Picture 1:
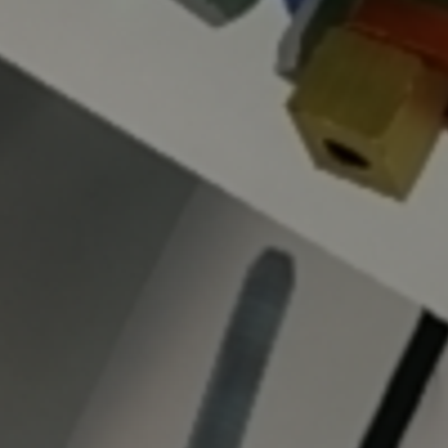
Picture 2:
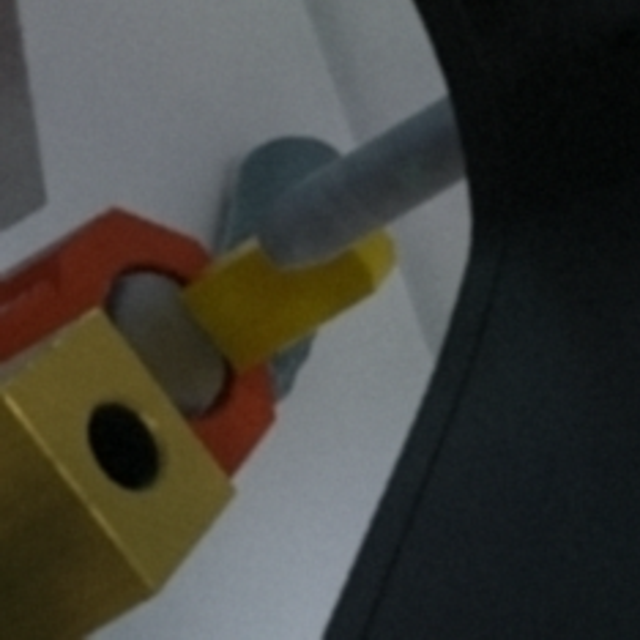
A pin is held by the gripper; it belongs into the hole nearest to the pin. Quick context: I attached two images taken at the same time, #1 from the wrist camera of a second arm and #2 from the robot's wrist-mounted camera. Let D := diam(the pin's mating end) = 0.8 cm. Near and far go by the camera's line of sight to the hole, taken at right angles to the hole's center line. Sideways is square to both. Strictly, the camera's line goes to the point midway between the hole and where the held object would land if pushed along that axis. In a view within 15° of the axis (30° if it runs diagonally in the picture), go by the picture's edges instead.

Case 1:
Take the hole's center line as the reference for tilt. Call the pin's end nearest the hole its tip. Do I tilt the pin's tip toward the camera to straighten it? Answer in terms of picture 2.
No.
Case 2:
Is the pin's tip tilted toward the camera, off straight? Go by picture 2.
Yes.
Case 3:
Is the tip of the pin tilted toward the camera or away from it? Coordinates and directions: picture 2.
toward
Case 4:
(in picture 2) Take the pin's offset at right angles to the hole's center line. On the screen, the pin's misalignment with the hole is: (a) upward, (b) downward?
(a) upward
